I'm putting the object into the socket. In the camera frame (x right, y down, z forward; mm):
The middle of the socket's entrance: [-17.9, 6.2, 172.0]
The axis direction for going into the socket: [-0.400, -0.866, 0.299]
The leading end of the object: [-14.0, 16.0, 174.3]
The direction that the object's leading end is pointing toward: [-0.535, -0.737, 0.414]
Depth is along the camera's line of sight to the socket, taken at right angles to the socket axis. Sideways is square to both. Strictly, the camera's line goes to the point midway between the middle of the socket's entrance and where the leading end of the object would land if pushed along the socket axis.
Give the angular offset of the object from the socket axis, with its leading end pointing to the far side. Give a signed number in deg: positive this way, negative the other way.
9

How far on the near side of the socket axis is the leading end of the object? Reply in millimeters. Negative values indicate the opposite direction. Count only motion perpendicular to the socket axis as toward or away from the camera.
-5

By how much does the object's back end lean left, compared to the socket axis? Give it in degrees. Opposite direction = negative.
-9
